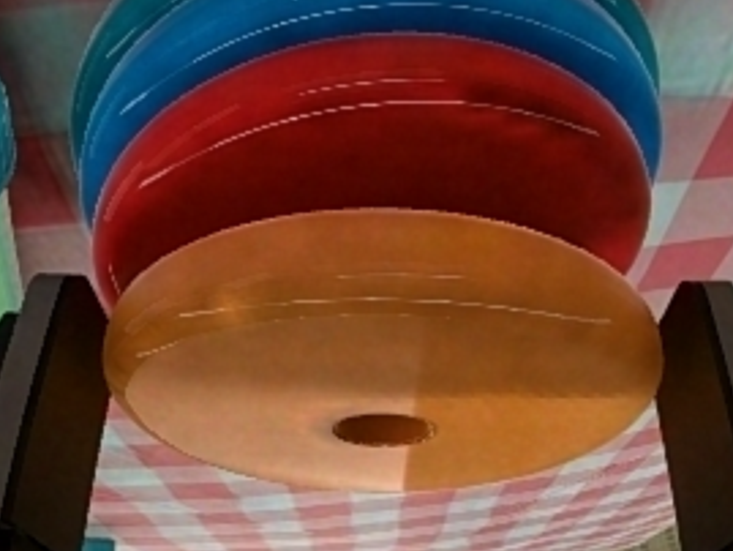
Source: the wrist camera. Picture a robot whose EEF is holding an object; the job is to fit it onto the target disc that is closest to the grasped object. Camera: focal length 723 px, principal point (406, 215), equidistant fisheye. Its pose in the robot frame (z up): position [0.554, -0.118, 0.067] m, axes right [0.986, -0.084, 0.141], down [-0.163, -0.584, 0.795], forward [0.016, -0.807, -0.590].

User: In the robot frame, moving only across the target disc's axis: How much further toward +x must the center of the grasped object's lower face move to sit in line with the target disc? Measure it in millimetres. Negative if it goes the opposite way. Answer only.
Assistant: 1.3

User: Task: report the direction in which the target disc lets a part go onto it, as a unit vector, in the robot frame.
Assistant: [0.00, 0.00, -1.00]

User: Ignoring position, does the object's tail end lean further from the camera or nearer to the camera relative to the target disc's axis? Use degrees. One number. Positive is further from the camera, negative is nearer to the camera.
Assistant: 0

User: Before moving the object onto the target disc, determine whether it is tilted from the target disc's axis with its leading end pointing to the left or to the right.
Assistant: Right

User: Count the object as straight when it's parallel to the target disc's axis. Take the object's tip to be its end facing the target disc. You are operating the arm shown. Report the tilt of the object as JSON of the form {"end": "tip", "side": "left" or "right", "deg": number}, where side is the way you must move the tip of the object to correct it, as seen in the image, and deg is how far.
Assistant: {"end": "tip", "side": "left", "deg": 8}

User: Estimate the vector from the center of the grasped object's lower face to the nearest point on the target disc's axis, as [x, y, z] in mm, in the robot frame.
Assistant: [1.3, 1.0, 0.0]
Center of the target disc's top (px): (381, 295)
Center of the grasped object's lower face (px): (382, 357)
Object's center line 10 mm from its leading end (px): (382, 414)
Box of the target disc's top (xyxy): [101, 94, 647, 402]
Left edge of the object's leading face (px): (139, 356)
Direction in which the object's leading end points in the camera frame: [-0.01, -0.81, 0.59]
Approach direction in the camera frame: [-0.14, -0.79, 0.59]
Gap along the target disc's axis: 10.9 mm
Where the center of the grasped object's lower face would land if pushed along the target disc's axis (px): (374, 299)
